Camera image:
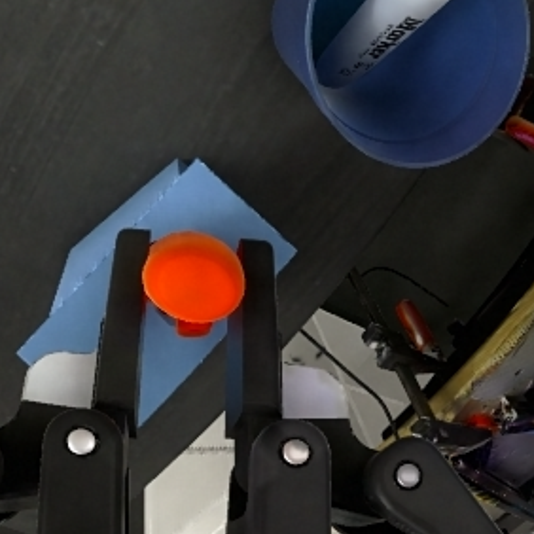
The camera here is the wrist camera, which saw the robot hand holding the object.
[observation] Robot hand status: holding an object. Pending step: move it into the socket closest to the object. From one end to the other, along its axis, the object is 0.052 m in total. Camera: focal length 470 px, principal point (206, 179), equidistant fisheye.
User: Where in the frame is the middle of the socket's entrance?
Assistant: (181, 276)

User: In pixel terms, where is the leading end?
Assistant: (186, 265)

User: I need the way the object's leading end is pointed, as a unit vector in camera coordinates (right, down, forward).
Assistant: [-0.08, 0.10, 0.99]

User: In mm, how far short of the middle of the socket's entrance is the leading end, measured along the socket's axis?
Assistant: Hard to tell from nearly end-on: roughly 0 to 4 mm. A look from the side would settle it.

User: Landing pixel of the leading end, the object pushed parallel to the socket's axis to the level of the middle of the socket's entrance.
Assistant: (186, 265)

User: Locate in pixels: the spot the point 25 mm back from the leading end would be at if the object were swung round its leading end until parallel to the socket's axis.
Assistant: (200, 268)

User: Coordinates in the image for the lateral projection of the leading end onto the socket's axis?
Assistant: (182, 276)

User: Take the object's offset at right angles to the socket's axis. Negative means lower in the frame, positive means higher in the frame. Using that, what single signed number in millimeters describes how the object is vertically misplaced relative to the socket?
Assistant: +3 mm

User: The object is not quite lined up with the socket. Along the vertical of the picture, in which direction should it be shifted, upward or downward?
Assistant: Downward

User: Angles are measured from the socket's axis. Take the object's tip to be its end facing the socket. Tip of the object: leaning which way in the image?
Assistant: Right

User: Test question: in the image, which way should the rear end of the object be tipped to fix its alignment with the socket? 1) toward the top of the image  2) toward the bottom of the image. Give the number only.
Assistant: 1
